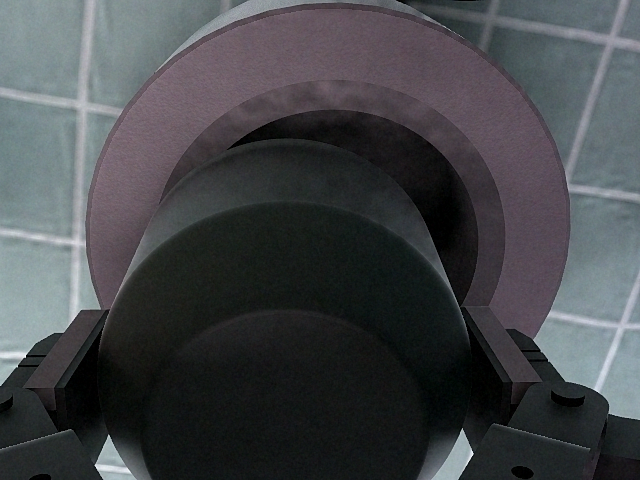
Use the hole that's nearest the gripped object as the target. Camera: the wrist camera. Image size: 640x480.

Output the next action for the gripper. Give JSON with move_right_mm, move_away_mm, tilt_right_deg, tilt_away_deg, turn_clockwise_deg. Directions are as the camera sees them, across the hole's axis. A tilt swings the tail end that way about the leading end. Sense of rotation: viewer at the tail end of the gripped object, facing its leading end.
{"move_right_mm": 11.4, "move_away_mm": -4.9, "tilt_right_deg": 0, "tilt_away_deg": 6, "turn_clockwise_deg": 0}
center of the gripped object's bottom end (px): (288, 288)
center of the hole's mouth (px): (330, 256)
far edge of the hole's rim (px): (336, 380)
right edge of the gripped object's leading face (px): (438, 279)
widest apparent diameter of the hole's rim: 297 px
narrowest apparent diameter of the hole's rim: 269 px
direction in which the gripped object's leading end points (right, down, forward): [-0.04, -0.30, 0.95]
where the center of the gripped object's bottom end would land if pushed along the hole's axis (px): (288, 276)
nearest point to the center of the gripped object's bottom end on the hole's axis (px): (332, 268)
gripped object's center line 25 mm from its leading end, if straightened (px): (288, 341)
